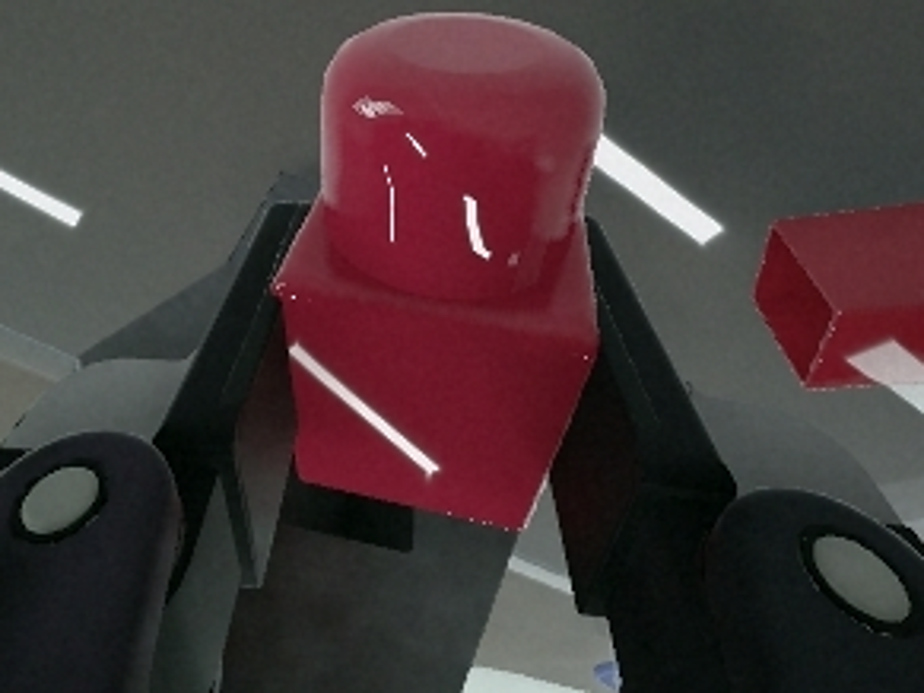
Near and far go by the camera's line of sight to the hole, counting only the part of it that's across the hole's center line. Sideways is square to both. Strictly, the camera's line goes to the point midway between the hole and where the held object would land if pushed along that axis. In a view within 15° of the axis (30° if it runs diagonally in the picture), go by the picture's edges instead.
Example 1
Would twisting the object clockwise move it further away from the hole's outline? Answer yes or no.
Yes
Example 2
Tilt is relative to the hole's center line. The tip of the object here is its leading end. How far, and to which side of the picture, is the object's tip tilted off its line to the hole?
22° to the right
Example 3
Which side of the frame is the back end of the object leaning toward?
Left
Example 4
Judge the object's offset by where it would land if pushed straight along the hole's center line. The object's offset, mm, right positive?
8.4 mm
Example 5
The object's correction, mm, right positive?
-8.4 mm
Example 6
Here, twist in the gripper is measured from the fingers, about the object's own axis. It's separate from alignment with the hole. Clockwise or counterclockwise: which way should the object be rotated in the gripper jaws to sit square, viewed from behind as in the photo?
Counterclockwise
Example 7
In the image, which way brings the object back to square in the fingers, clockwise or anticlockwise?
anticlockwise
